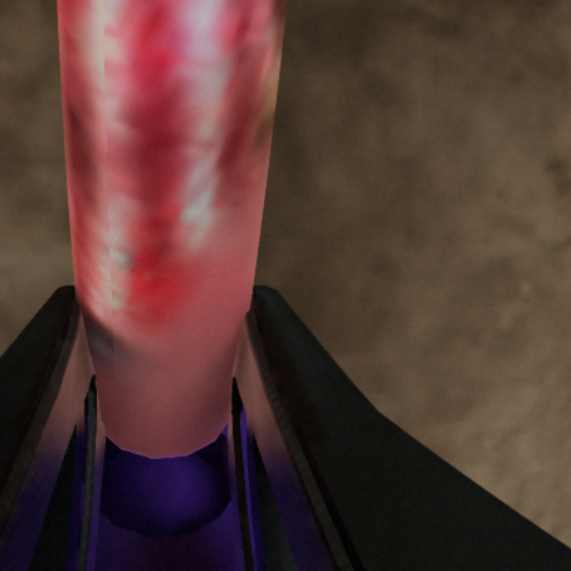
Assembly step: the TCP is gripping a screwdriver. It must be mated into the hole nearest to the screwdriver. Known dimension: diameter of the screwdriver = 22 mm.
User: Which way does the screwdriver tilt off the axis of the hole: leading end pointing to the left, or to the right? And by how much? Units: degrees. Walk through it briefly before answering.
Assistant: Leading end at (161, 406)
50 mm back along its center line: (168, 130)
If it were straight, that would be at (176, 127)
The difference has a component of 7.9 px to the left
At about 9.46 px/mm, that's 7.9 / 9.46 = 0.8 mm
Its tail end leans asin(0.8 / 50) = 1° that way, so its leading end points to the right
Final answer: right, 1°
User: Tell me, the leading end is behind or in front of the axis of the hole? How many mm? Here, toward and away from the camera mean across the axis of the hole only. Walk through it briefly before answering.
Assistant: Leading end at (161, 406), hole at (160, 469)
Gap along the axis ≈ 18.6 mm
Pushed straight in, it lands at (157, 468)
Its miss has a component of 0.7 px away from the viewer
Scale that way ≈ 4.94 px/mm
Offset = 0.7 / 4.94 = 0.1 mm
Final answer: behind, 0.1 mm
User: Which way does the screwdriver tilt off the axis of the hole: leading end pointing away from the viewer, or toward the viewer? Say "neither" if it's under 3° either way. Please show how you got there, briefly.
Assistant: If it were straight, the screwdriver would be seen about 35° from end-on
It's seen about 35° from end-on
Its tail end leans 35 - 35 = 0°
Final answer: neither
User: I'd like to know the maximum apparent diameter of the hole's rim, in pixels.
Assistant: 159 px
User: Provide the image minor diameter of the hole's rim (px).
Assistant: 127 px
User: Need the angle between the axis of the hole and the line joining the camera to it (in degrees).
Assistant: 31°
